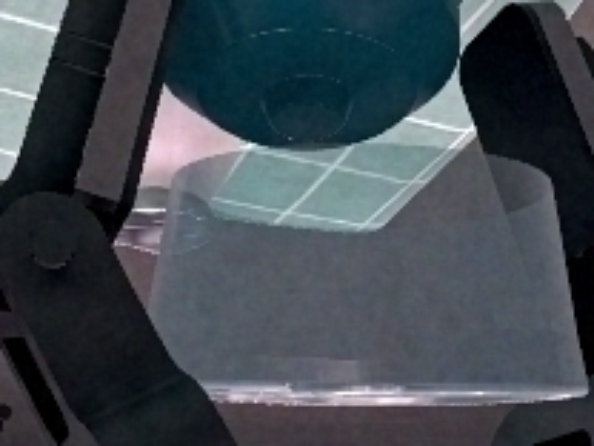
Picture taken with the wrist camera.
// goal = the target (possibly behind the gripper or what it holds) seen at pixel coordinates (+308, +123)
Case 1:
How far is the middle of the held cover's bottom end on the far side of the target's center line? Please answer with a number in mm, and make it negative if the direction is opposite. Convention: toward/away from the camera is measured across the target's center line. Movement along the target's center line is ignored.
+0.1
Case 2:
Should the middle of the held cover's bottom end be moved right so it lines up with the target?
No
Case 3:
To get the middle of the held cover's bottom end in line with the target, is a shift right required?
No
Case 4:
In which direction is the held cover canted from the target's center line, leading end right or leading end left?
Right
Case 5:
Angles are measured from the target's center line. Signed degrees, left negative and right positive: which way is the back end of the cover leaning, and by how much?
-4°
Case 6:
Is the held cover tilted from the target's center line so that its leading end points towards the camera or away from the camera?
Towards
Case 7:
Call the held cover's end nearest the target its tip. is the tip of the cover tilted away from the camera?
no
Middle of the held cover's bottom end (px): (361, 193)
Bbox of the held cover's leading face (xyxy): [170, 142, 551, 229]
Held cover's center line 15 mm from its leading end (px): (361, 310)
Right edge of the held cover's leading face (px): (549, 192)
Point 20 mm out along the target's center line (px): (313, 262)
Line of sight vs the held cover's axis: 77°
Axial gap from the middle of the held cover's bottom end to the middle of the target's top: 10.7 mm
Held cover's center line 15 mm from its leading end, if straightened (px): (369, 302)
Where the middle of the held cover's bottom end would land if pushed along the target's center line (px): (356, 121)
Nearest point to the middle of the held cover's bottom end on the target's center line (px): (310, 195)
